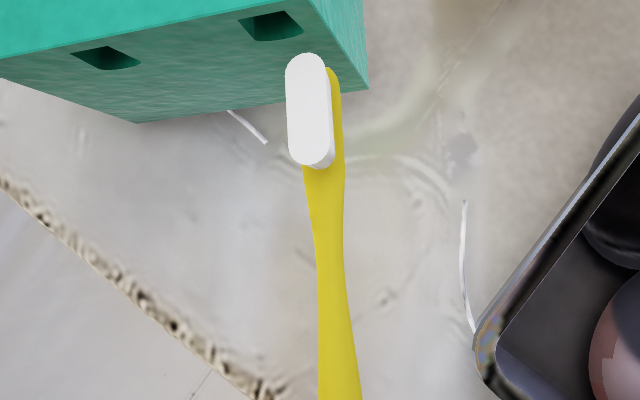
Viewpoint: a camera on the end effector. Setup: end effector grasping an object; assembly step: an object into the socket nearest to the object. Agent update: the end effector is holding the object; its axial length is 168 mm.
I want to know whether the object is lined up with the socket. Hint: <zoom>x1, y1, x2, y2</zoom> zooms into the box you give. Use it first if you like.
<zoom>120, 0, 450, 330</zoom>
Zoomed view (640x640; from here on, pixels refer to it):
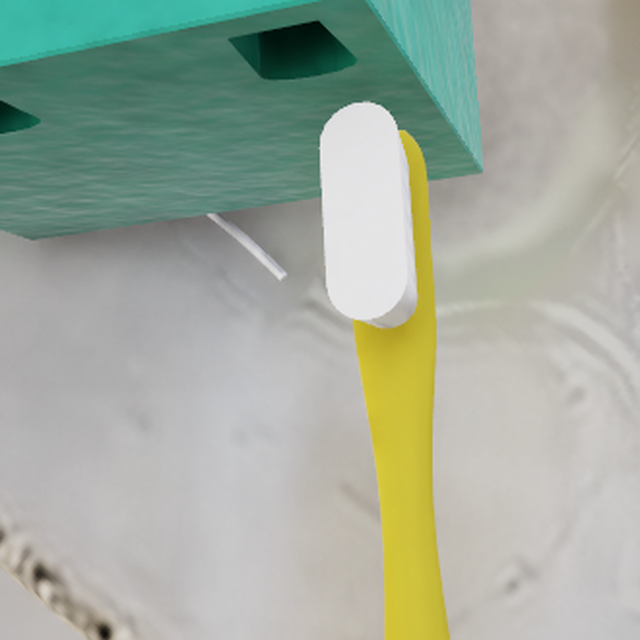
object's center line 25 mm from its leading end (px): (382, 294)

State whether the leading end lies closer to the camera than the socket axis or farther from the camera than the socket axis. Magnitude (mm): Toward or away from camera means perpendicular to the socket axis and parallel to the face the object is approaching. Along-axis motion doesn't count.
3 mm farther

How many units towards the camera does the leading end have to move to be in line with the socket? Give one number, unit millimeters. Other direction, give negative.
3
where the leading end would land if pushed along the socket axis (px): (367, 60)
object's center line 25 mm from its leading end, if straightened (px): (383, 299)

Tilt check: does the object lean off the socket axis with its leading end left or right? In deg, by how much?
1° right

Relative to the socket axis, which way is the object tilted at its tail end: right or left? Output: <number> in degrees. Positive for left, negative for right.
1
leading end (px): (371, 120)
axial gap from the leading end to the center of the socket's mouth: 9 mm
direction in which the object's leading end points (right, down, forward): [-0.06, -0.98, 0.21]

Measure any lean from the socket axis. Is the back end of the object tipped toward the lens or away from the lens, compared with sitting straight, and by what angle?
Toward the lens, 7°

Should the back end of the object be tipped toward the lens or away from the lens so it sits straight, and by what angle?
Away from the lens, 7°
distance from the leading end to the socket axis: 10 mm
